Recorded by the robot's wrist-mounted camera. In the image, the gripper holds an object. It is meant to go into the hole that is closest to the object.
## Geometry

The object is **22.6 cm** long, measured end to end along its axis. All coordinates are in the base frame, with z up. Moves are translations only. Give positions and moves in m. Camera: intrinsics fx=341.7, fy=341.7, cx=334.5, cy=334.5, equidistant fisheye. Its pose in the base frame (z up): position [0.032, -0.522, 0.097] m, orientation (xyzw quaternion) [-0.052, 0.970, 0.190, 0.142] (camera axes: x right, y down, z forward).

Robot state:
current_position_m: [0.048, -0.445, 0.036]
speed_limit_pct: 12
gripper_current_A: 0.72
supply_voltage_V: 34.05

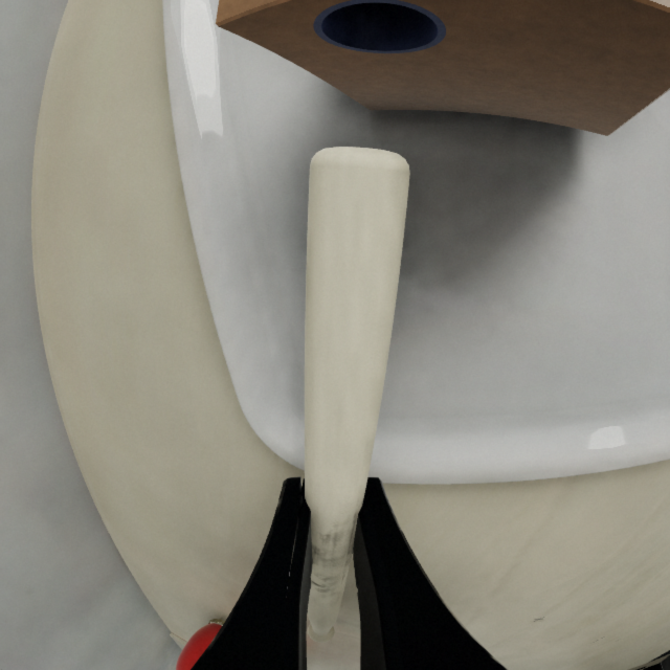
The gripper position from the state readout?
[0.048, -0.445, 0.036]
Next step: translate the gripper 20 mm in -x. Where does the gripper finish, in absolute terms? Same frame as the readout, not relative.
[0.028, -0.445, 0.036]
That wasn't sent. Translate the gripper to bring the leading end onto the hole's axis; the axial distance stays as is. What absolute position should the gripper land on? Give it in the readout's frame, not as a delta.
[0.046, -0.445, 0.038]
